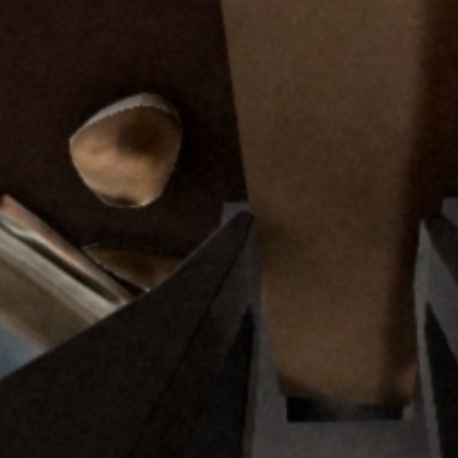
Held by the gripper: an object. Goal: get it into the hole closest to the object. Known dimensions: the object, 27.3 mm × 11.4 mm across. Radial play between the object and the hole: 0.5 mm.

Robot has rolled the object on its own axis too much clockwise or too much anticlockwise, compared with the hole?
clockwise
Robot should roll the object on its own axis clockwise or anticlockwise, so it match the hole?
anticlockwise
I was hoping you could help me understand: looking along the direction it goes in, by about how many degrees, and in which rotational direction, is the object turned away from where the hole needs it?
8° clockwise
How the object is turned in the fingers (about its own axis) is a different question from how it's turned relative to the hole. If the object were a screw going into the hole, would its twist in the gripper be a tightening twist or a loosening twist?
It would be a tightening twist of 7 degrees.
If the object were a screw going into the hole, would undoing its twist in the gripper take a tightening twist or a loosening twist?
It would take a loosening twist of 7 degrees.
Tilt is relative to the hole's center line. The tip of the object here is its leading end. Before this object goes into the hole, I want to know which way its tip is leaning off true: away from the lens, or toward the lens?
Away from the lens
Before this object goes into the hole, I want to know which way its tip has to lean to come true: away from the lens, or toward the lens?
Toward the lens
